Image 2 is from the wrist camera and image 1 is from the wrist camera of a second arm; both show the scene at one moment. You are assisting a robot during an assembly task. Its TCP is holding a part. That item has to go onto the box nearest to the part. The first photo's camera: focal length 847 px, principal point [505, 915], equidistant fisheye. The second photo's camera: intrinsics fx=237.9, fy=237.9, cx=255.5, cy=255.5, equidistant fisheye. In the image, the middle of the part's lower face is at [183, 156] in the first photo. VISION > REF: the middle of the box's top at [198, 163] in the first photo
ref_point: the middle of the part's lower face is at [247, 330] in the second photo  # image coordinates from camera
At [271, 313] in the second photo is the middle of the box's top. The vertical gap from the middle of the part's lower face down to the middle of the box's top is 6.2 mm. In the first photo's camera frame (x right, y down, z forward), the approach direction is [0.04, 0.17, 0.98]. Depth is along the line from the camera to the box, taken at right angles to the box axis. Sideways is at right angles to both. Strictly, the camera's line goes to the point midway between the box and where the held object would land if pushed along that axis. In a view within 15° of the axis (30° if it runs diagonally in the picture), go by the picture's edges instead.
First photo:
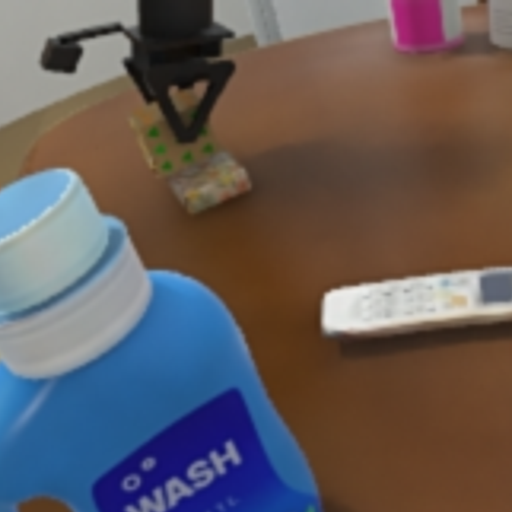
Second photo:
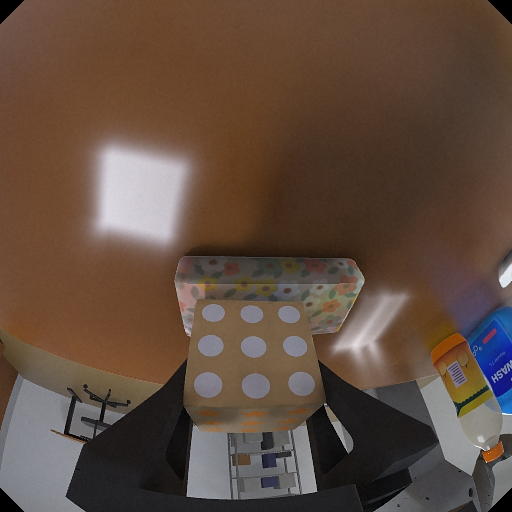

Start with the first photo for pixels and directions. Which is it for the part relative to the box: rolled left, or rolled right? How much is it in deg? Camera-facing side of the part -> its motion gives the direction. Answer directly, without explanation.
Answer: 0.5° left
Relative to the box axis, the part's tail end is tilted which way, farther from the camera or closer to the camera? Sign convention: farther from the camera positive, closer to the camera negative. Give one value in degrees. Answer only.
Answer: 1.9
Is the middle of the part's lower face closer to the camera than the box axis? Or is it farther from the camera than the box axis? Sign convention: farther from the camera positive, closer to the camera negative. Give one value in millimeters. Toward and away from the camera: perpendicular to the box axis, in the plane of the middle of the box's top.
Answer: 13.0
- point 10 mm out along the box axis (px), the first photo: [194, 154]
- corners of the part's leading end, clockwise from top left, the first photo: [146, 161], [205, 136], [221, 152], [159, 179]
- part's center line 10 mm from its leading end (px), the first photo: [179, 147]
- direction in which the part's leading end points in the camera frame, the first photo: [0.05, 0.20, 0.98]
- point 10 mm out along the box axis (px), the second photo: [274, 327]
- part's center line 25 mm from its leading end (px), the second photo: [248, 369]
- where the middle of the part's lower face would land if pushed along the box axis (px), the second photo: [246, 322]
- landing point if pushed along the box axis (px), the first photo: [185, 162]
